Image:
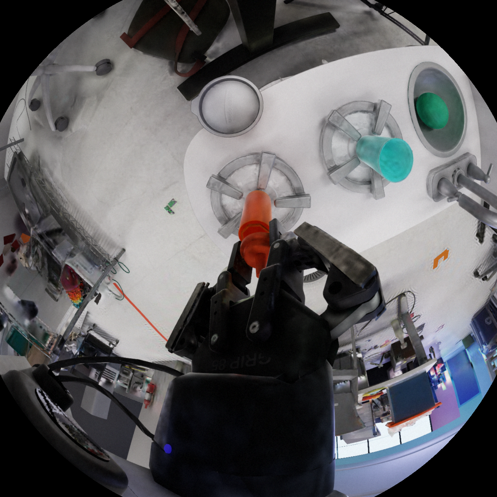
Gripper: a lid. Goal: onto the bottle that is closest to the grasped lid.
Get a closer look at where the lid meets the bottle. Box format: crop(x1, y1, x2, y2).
crop(210, 180, 310, 280)
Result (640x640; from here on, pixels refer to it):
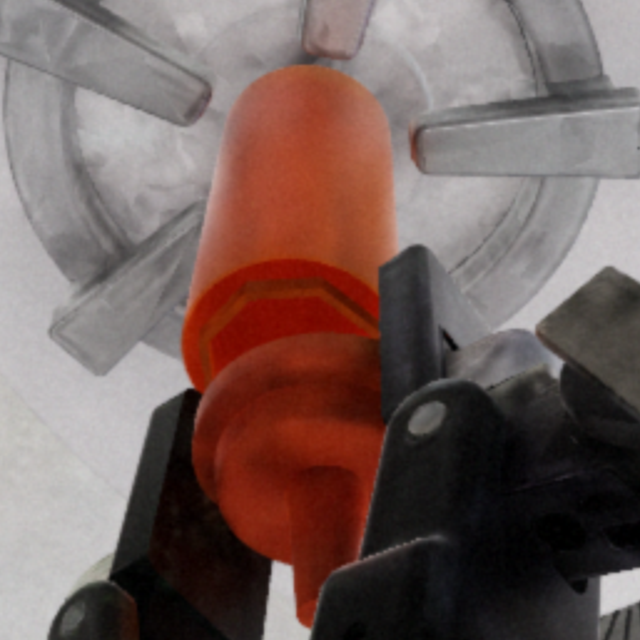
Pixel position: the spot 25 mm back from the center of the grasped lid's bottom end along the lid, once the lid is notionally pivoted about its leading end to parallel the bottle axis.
x=325, y=564
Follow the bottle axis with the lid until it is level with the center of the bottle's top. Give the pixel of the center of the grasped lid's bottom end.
x=329, y=327
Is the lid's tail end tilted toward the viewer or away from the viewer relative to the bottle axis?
away
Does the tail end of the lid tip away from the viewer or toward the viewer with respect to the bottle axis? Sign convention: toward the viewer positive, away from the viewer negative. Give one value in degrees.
-4
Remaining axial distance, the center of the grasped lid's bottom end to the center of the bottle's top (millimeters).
27.0 mm
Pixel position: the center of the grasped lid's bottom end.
x=327, y=435
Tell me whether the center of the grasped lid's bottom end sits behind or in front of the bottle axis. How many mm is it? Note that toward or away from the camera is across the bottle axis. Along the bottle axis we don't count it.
in front, 7.5 mm
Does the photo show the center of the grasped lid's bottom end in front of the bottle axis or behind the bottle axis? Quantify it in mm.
in front, 7.5 mm
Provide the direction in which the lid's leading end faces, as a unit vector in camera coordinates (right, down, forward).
[0.06, -0.65, 0.76]
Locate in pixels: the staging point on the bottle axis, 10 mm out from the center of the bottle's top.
x=289, y=405
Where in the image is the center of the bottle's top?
x=291, y=367
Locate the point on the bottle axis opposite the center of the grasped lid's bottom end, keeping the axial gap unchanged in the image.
x=285, y=477
